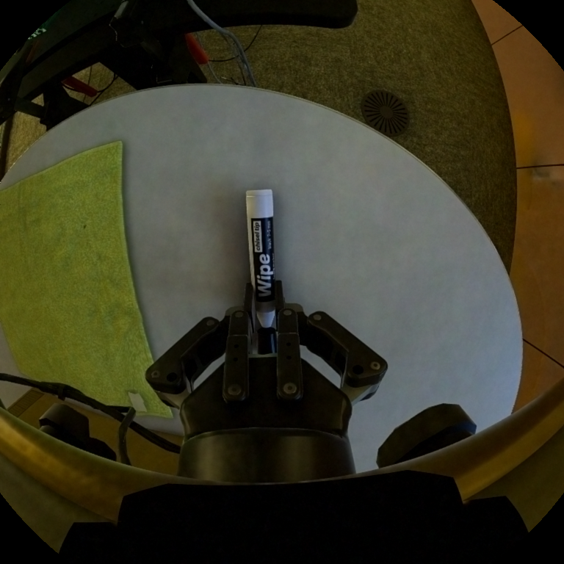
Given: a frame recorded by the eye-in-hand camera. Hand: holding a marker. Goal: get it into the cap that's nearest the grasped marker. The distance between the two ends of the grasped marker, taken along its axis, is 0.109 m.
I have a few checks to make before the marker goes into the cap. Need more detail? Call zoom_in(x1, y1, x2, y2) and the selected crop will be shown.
zoom_in(220, 260, 320, 360)
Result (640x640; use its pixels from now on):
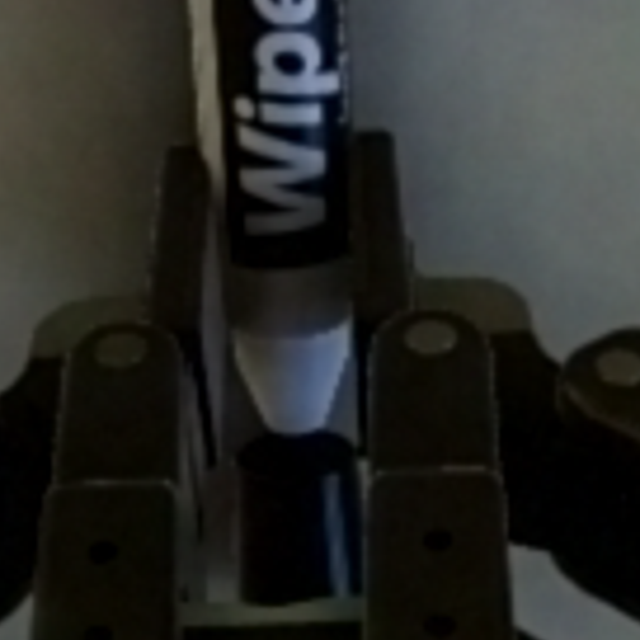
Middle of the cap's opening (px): (295, 453)
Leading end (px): (295, 417)
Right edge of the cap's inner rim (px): (351, 449)
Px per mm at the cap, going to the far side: 3.4
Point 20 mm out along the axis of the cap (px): (284, 311)
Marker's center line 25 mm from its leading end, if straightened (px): (282, 238)
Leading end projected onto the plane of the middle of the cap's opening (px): (297, 443)
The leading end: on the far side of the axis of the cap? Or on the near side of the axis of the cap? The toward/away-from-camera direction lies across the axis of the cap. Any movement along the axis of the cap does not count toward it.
Far side
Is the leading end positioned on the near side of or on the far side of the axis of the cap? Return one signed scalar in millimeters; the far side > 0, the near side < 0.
3.2
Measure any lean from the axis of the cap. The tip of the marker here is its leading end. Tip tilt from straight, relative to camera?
7° away from the camera.
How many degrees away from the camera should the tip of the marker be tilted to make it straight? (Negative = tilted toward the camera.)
-7°
